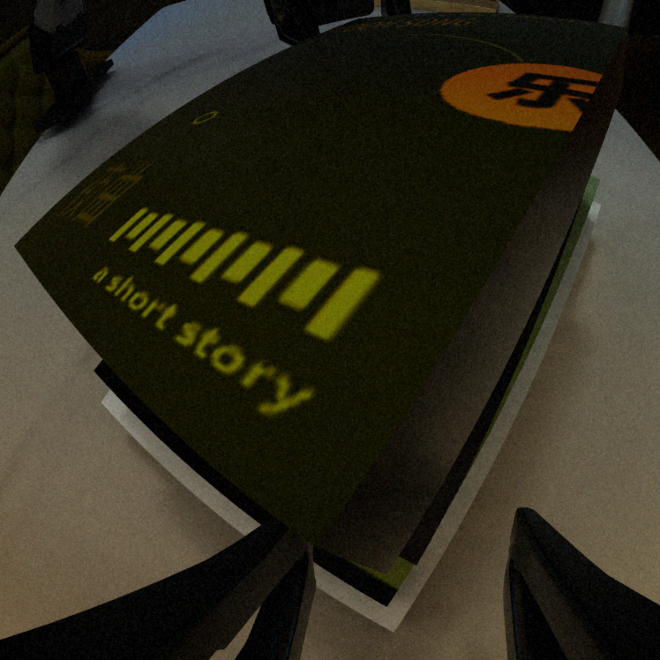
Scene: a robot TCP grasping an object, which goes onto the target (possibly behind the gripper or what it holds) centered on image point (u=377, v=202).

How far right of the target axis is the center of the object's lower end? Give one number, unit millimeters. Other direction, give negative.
-2.1
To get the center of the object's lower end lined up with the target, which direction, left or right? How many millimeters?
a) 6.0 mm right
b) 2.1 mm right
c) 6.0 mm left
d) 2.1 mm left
b
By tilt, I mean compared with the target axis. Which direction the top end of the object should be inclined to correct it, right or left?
It should be inclined to the right.
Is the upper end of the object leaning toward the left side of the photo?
Yes
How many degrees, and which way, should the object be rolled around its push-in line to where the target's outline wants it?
2° counterclockwise.
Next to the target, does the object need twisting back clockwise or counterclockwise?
counterclockwise
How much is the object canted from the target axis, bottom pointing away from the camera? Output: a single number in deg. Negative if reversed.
-9
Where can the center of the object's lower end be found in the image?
(369, 148)
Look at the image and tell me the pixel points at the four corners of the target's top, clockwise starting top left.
(81, 326), (363, 70), (599, 146), (417, 567)
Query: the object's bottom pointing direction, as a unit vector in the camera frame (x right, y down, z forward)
[0.17, 0.59, 0.79]
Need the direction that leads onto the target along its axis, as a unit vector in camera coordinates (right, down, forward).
[-0.01, 0.48, 0.88]
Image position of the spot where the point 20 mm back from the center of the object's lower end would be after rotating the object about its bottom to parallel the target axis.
(367, 101)
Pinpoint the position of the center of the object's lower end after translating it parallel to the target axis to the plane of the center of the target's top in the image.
(371, 203)
